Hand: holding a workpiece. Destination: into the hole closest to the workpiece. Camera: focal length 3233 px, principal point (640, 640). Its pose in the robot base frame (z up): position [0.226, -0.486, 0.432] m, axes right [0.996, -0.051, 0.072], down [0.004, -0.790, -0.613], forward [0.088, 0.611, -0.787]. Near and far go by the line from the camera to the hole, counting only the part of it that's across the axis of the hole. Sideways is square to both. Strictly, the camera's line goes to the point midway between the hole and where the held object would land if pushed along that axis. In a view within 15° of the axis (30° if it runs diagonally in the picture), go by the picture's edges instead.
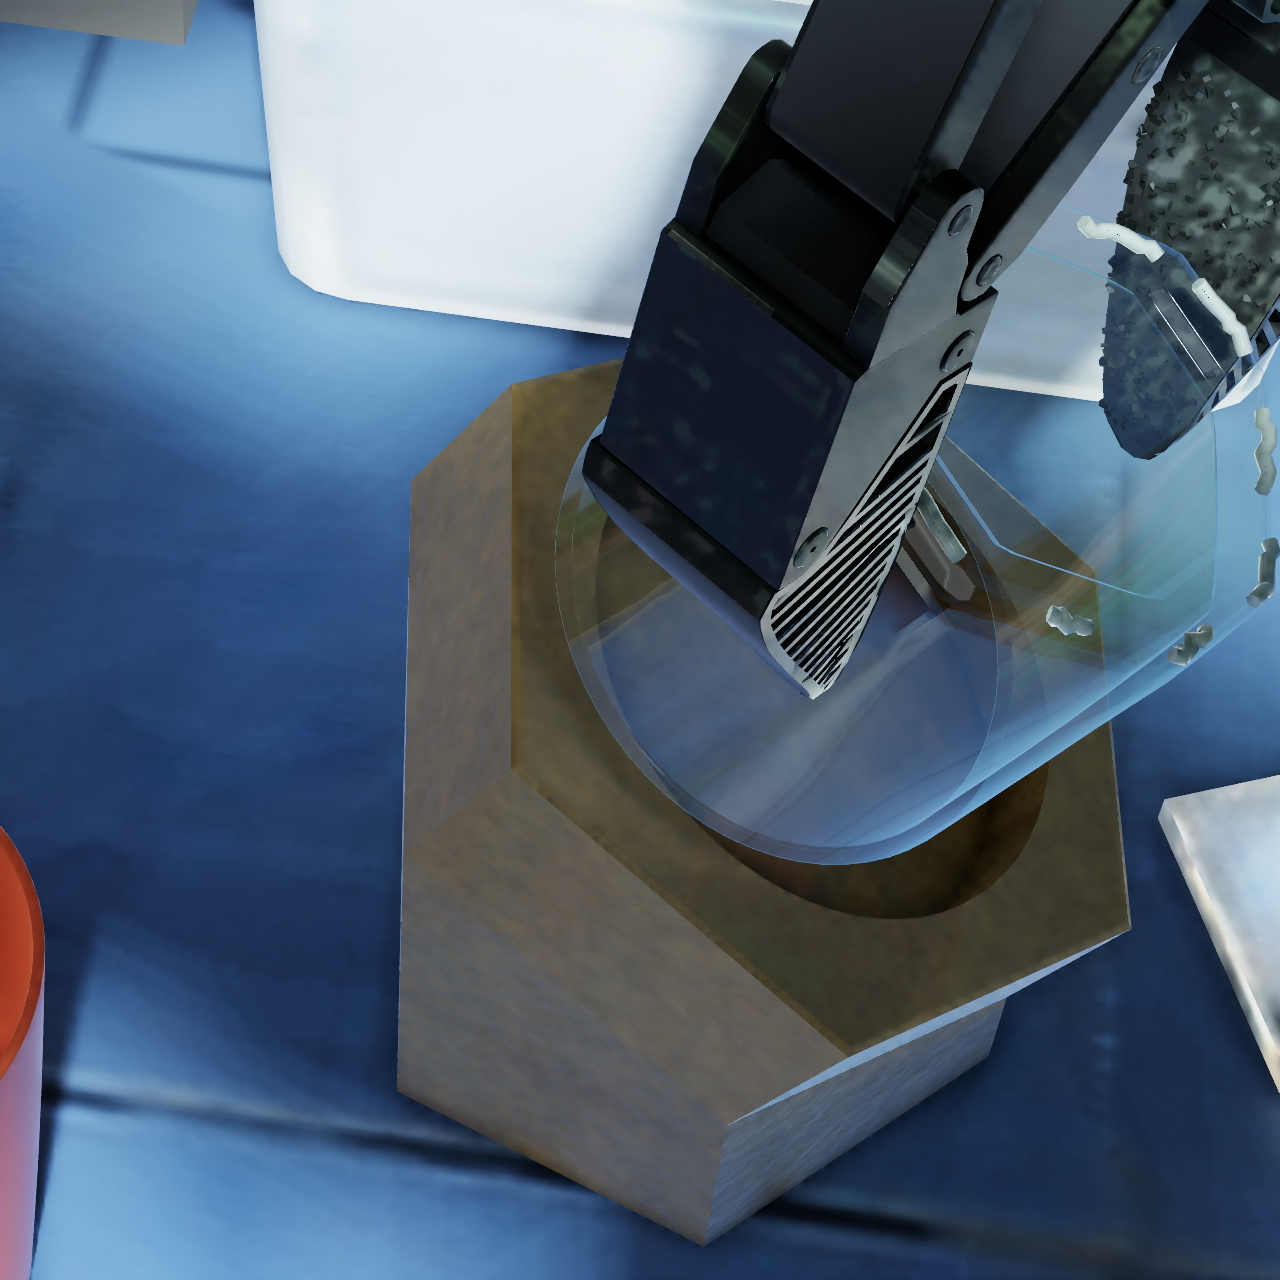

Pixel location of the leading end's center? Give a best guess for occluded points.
(790, 609)

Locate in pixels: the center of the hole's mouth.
(830, 660)

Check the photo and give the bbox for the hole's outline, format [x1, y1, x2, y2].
[595, 416, 1048, 917]

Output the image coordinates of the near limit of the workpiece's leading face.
(612, 737)

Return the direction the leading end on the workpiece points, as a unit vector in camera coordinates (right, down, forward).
[-0.48, 0.34, 0.81]

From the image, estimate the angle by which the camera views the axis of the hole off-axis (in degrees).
45°

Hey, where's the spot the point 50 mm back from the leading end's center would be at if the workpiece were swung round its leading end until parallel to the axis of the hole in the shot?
(1011, 442)

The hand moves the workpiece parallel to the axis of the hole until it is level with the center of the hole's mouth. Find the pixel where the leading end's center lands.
(761, 631)

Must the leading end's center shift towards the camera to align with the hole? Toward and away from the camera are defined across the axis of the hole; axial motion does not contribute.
No

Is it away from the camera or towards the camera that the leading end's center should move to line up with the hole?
Away

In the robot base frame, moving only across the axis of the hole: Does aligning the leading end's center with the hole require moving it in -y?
Yes

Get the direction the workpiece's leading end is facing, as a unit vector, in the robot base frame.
[-0.41, 0.25, -0.88]

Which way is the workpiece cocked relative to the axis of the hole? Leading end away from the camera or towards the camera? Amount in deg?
Away, 6°

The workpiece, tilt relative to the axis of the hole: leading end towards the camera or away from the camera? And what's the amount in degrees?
Away, 6°

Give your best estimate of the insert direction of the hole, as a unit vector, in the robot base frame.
[-0.46, 0.15, -0.88]

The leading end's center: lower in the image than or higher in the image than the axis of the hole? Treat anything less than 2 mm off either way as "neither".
Higher

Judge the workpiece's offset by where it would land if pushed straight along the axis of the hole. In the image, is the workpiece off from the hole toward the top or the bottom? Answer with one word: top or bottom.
top
